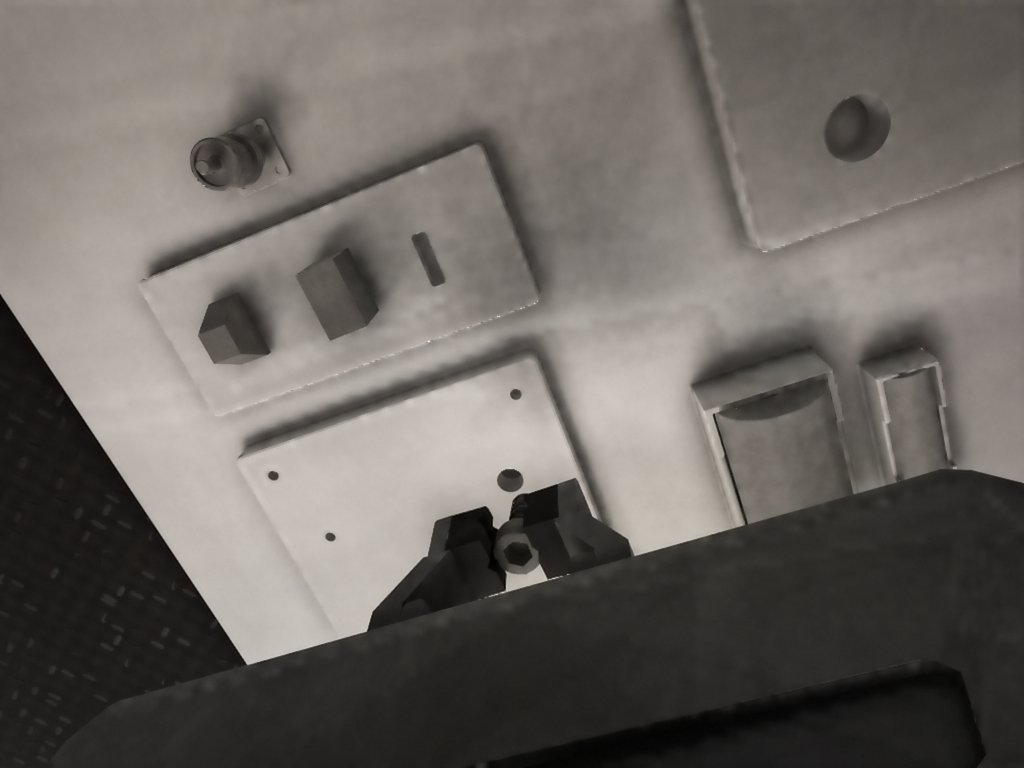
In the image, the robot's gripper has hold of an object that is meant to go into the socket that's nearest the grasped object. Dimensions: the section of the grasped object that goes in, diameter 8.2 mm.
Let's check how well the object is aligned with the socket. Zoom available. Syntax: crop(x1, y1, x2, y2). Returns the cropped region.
crop(430, 430, 620, 620)
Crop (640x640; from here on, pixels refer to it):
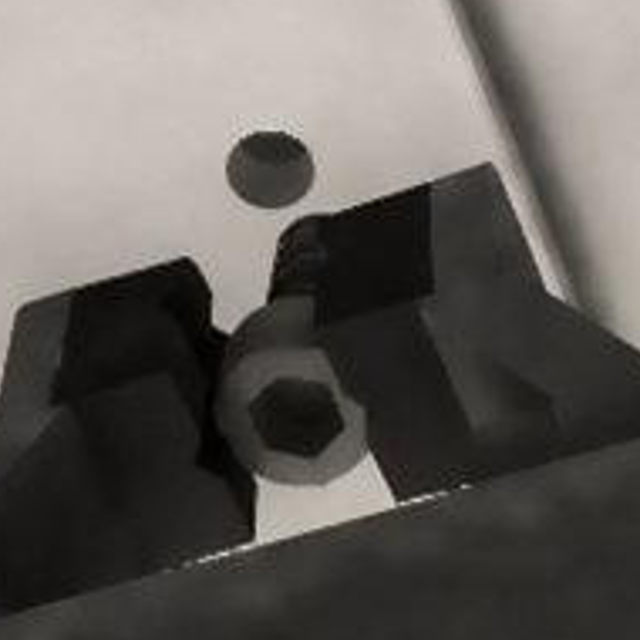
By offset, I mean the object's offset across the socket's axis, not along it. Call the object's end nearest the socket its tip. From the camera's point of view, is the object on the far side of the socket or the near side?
The near side
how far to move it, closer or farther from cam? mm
farther, 8 mm
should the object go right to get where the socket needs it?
no
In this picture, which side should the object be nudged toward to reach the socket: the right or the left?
It should be nudged toward the left.
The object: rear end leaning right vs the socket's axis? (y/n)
no
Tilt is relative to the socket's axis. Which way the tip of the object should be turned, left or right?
It should be turned to the left.
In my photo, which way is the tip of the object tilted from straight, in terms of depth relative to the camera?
Away from the camera
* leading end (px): [322, 252]
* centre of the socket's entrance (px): [270, 170]
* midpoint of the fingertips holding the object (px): [289, 288]
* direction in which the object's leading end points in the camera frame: [0.09, -0.29, 0.95]
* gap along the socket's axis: 27 mm
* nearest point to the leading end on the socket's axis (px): [254, 324]
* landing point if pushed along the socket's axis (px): [331, 103]
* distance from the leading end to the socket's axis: 10 mm
